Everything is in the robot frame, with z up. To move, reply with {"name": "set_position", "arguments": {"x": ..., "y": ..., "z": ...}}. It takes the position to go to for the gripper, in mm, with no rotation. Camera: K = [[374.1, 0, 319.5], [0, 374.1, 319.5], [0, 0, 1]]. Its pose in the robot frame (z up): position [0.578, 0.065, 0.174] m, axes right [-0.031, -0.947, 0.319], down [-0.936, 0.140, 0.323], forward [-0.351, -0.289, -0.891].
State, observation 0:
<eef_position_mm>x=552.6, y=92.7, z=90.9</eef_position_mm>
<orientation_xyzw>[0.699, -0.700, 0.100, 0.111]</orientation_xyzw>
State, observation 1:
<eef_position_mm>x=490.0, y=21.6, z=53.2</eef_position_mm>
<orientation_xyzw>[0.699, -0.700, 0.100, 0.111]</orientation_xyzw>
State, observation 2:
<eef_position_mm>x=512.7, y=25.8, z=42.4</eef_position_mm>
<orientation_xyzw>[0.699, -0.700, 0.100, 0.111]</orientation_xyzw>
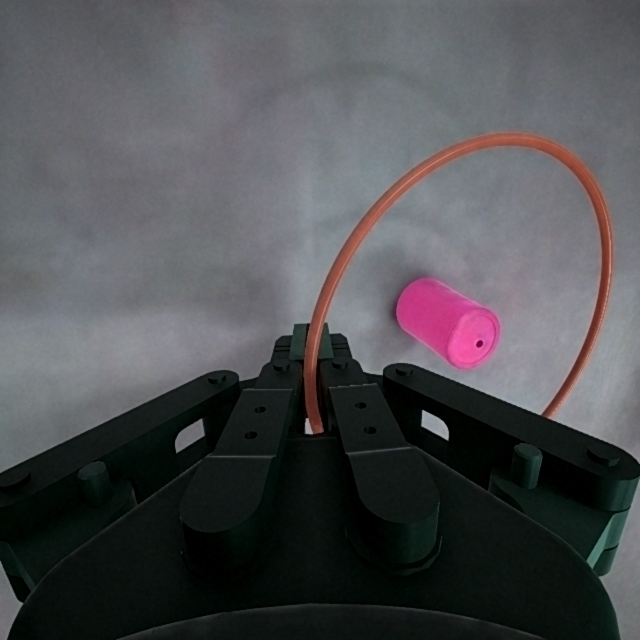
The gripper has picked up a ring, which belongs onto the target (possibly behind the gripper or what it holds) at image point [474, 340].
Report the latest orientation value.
[0.699, -0.700, 0.100, 0.111]

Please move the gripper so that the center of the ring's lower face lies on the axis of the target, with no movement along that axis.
{"name": "set_position", "arguments": {"x": 508.2, "y": 19.0, "z": 42.4}}
